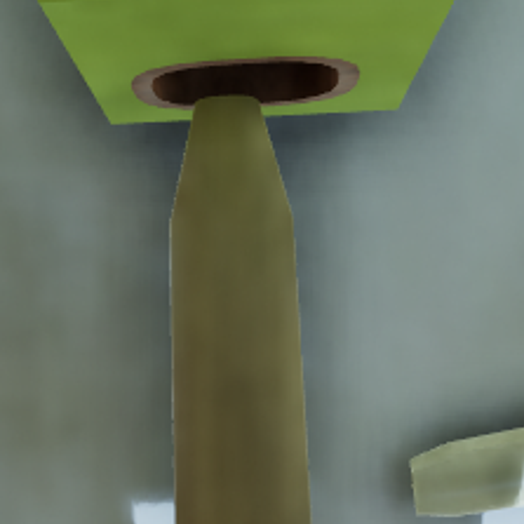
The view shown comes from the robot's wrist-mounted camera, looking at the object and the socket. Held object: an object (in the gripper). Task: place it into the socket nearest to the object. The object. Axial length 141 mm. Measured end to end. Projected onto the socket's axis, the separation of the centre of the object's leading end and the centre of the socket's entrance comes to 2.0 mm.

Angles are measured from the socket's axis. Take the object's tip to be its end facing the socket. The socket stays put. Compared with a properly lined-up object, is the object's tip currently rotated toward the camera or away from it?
The tip is rotated 4° away from the camera.
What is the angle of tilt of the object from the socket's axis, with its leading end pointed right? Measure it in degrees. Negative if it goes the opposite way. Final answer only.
0
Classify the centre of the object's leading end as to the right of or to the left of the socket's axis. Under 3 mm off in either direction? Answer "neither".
neither
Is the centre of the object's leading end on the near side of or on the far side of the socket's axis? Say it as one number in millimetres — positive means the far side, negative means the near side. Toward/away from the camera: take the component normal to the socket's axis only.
-2.6
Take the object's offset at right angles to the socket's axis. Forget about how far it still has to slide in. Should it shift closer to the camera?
No
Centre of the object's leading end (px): (227, 106)
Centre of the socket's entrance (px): (245, 85)
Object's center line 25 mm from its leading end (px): (240, 446)
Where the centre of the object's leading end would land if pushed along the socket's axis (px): (225, 74)
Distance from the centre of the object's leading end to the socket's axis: 3.0 mm
